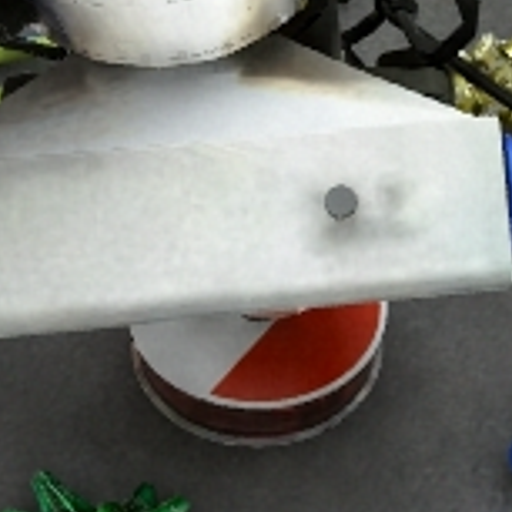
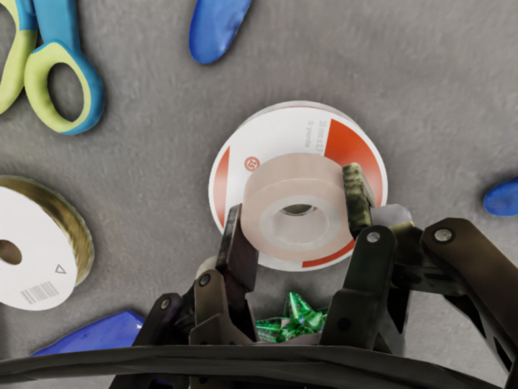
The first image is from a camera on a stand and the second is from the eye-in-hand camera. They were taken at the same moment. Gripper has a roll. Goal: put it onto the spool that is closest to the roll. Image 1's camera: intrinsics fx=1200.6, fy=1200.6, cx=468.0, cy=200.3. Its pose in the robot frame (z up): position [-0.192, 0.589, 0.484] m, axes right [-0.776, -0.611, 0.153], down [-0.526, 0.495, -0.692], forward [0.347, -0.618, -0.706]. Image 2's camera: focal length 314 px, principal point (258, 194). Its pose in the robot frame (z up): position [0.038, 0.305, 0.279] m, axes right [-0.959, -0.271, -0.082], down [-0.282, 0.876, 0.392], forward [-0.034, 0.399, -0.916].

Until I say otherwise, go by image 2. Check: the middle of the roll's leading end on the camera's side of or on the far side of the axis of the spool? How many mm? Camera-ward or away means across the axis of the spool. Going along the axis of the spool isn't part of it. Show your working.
Image 2: leading end at (297, 197), spool at (295, 198)
Image 1: leading end at (272, 254), spool at (259, 300)
Let g be the gap along the axis, d the offset away from image 2's camera, and s the offset to the right in image 2
s ≈ 0.9 mm
In image 2 it looks -0.7 mm out along the axis: 0.4 g + 0.91 d - 0.01 s = -0.7
In image 1 it looks 17.7 mm out along the axis: 0.63 g - 0.72 d - 0.28 s = 17.7
Solving: g = 18.4 mm, d = -8.8 mm
Answer: camera's side, 8.8 mm
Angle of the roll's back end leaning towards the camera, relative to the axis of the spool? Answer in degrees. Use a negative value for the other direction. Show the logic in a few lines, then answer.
Leading end at (297, 197)
10 mm back along its center line: (298, 211)
If it were straight, that would be at (298, 205)
The difference has a component of 6.0 px away from the camera
At about 1.93 px/mm, that's 6.0 / 1.93 = 3.1 mm
Its back end leans asin(3.1 / 10) = 18° that way, so its leading end points towards the camera
Answer: -18
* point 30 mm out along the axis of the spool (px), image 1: (261, 248)
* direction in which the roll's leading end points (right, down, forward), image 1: [-0.06, 0.45, 0.89]
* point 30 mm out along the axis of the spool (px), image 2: (297, 224)
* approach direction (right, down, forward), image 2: [0.08, -0.39, 0.92]
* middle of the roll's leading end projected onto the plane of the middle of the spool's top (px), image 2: (296, 183)
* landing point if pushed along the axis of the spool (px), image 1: (270, 284)
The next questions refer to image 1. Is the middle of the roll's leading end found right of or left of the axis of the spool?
right
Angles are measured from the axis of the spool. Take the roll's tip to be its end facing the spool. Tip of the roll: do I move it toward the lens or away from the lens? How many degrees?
Toward the lens, 17°
